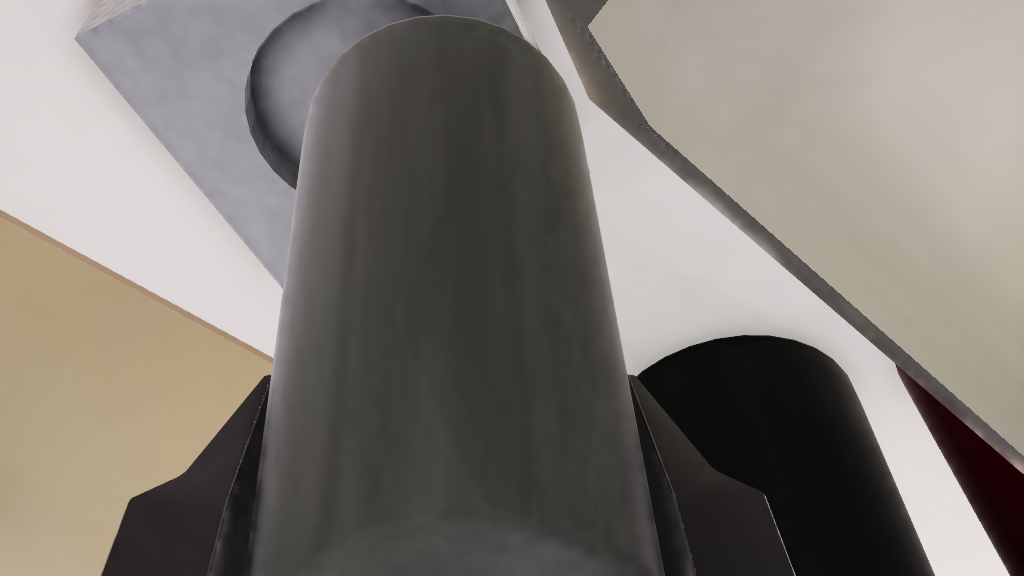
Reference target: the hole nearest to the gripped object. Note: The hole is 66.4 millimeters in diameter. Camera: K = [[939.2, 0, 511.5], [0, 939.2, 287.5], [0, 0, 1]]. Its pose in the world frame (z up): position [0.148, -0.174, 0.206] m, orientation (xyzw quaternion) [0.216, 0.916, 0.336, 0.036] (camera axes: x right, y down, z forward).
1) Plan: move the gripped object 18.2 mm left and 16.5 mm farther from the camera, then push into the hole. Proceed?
Yes. It's already straight, so go ahead.
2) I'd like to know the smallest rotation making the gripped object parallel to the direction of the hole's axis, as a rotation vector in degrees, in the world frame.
[-1, 0, 0]
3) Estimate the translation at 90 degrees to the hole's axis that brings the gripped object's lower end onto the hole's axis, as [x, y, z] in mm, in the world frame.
[24.0, 5.3, 0.0]
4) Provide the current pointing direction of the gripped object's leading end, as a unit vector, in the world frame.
[-0.01, 0.01, -1.00]
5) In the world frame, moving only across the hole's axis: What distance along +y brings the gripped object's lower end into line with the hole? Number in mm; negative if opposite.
5.3
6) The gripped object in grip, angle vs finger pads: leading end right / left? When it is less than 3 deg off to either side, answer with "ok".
ok
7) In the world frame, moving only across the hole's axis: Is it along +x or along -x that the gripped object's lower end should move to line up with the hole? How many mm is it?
24.0 mm +x
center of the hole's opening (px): (371, 113)
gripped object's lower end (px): (444, 141)
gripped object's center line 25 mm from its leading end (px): (446, 202)
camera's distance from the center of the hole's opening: 26.2 cm
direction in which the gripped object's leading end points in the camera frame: [-0.07, -0.63, 0.78]
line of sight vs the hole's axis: 28.8 deg
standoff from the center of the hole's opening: 41.6 mm
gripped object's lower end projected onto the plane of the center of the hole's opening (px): (440, 60)
